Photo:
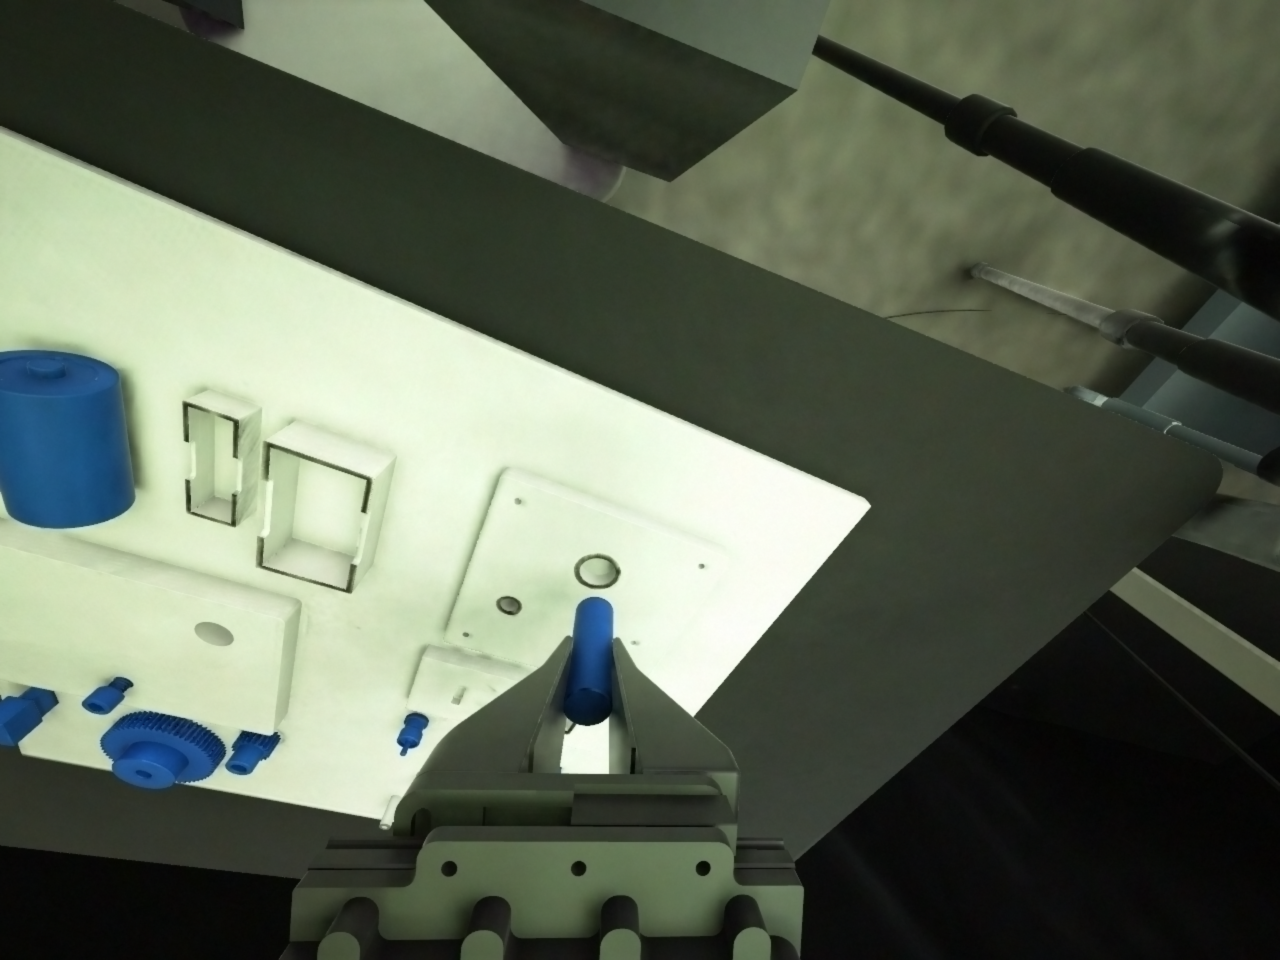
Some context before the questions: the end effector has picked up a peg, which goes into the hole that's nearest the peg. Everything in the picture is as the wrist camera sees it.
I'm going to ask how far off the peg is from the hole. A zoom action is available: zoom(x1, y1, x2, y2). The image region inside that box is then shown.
zoom(490, 540, 740, 790)
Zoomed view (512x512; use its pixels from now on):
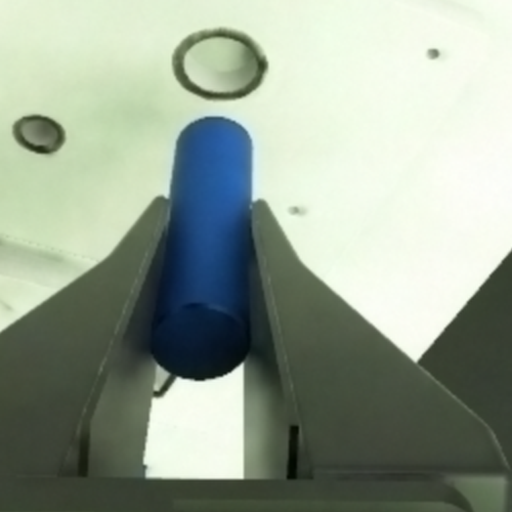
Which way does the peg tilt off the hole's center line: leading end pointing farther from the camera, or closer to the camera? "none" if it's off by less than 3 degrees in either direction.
farther
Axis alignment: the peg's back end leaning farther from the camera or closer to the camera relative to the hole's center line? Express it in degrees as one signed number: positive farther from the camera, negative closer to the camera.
-10
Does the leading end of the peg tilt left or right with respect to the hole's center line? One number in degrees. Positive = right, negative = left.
0
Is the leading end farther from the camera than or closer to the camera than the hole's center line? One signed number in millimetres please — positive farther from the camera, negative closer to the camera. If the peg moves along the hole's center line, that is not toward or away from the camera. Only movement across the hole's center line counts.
-4.8
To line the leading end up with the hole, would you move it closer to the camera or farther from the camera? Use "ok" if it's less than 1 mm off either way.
farther
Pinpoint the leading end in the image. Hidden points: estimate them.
x=214, y=147
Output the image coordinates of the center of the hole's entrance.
x=220, y=66
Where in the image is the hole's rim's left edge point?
x=182, y=63
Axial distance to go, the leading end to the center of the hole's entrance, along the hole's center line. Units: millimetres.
29.6 mm
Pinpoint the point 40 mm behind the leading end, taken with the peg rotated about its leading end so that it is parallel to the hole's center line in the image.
x=198, y=329
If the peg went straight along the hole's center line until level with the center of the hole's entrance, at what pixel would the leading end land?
x=222, y=50
